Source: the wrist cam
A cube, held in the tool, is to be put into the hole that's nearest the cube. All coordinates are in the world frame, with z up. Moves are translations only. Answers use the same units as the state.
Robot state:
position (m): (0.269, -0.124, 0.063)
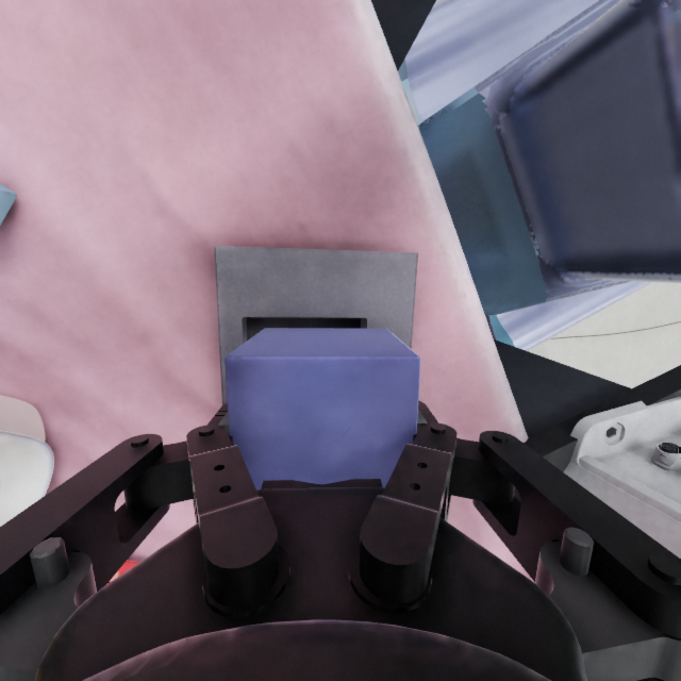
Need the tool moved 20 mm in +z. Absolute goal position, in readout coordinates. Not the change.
(0.269, -0.124, 0.083)
